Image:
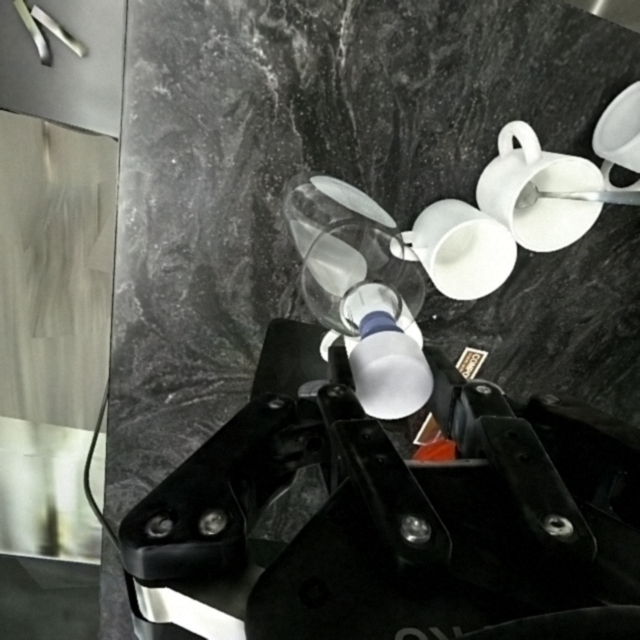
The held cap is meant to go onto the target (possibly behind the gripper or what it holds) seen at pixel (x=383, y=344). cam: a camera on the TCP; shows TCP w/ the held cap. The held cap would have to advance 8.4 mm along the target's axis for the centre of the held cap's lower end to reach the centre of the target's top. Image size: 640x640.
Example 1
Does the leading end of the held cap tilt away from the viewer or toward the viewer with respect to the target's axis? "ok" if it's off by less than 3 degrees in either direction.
ok

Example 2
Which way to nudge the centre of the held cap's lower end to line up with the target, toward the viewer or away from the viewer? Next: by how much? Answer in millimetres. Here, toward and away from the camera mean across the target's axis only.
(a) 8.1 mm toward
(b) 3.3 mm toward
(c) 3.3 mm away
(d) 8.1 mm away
b

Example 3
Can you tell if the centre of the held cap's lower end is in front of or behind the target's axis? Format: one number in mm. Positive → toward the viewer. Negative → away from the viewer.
-3.3
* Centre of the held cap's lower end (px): [385, 363]
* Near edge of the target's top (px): [377, 325]
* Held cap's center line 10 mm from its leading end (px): [389, 377]
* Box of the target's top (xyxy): [359, 324, 407, 364]
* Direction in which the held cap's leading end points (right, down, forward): [-0.05, -0.49, 0.87]
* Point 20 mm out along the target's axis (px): [392, 373]
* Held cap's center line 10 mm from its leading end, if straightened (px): [389, 378]
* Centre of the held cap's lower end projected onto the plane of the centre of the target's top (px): [381, 351]
